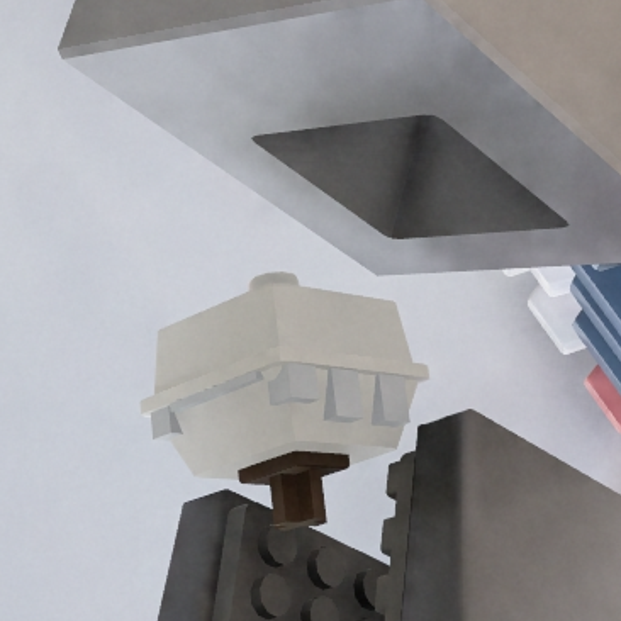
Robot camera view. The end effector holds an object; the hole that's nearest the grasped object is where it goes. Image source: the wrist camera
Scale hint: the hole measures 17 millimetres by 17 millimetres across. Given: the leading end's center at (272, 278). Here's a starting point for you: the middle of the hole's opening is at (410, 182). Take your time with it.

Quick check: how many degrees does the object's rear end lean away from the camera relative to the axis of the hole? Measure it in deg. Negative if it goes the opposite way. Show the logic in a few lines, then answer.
If it were straight, the object would be seen about 71° from end-on
It's seen about 73° from end-on
Its rear end leans 73 - 71 = 2° away from the camera, so its leading end points toward the camera
Final answer: 2
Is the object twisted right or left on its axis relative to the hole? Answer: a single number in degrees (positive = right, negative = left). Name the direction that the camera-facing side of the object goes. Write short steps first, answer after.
Across its leading end, its midline runs from (254, 275) to (291, 281)
Matched to the hole, that would run from (255, 274) to (289, 281)
So it's rolled about 6° left
Final answer: -6
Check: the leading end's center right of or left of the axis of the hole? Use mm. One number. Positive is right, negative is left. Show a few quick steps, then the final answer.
Leading end at (272, 278), hole at (410, 182)
Gap along the axis ≈ 6.6 mm
Pushed straight in, it lands at (295, 198)
Its miss has a component of 106.2 px left
Scale that way ≈ 13.74 px/mm
Offset = 106.2 / 13.74 = 7.7 mm
Final answer: -7.7
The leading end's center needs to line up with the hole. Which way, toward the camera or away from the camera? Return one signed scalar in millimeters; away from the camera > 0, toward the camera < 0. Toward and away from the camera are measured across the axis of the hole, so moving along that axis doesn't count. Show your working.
Leading end at (272, 278), hole at (410, 182)
Gap along the axis ≈ 6.6 mm
Pushed straight in, it lands at (295, 198)
Its miss has a component of 46.4 px away from the camera
Scale that way ≈ 5.2 px/mm
Offset = 46.4 / 5.2 = 8.9 mm
Final answer: -8.9
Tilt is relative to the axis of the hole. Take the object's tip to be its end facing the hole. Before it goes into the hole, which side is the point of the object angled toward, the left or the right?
It's angled toward the left.
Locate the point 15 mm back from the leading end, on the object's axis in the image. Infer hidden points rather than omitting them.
(295, 479)
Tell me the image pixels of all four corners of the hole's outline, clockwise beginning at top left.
(246, 136), (435, 113), (574, 227), (390, 239)
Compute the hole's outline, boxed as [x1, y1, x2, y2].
[246, 113, 574, 239]
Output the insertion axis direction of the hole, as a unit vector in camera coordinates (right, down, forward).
[0.23, -0.89, 0.39]
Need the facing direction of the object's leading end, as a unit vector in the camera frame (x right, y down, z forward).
[-0.14, -0.93, 0.33]
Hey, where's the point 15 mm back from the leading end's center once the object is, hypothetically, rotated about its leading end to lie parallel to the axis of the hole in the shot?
(216, 472)
